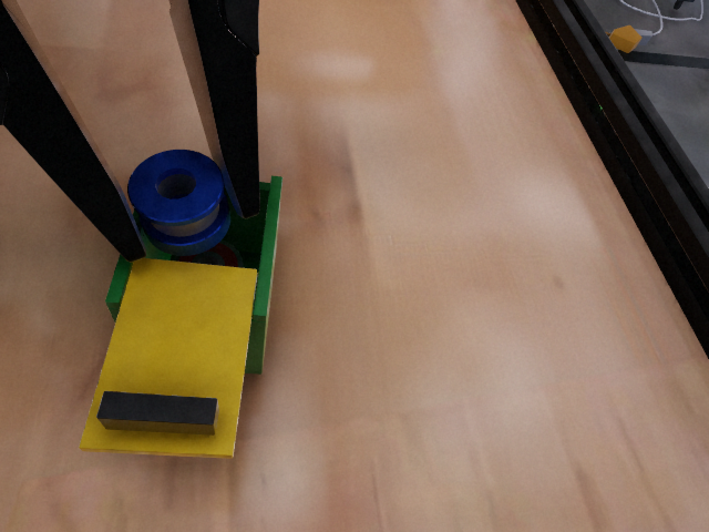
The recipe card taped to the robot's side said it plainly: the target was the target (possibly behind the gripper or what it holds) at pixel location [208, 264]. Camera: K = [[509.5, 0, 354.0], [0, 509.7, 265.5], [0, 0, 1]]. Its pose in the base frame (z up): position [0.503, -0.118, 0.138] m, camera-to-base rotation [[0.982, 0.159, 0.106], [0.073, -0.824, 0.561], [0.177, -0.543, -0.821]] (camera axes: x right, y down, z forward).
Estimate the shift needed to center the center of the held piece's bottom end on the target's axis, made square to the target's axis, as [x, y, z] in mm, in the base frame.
[3.1, 1.7, 0.0]

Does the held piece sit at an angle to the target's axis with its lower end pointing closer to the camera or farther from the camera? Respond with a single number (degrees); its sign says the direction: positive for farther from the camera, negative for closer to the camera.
+2

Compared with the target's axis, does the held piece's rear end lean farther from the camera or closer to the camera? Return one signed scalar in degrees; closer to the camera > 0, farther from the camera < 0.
+2

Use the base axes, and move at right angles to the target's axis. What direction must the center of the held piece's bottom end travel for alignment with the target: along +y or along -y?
+y

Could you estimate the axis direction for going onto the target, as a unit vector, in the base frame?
[0.00, 0.00, -1.00]

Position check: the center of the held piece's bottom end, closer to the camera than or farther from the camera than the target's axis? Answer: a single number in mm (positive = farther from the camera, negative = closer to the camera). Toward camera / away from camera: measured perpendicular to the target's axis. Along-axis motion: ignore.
-0.6

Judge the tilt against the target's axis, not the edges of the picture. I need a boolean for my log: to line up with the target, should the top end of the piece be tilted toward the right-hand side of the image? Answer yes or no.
yes

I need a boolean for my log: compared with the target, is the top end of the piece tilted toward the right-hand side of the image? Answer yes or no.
no

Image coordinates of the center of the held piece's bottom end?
(188, 220)

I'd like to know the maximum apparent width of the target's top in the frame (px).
72 px

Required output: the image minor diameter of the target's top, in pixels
57 px

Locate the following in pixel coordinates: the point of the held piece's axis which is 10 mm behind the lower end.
(179, 194)

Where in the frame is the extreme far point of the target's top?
(204, 237)

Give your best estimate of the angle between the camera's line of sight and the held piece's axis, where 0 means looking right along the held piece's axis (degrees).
36 degrees

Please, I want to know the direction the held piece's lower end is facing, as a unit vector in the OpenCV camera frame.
[-0.10, 0.50, 0.86]

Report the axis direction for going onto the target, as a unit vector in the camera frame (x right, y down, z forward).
[-0.18, 0.54, 0.82]

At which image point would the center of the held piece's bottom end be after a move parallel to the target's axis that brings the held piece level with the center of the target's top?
(195, 268)

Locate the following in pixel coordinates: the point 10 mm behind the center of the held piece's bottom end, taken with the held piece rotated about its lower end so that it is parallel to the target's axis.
(184, 193)
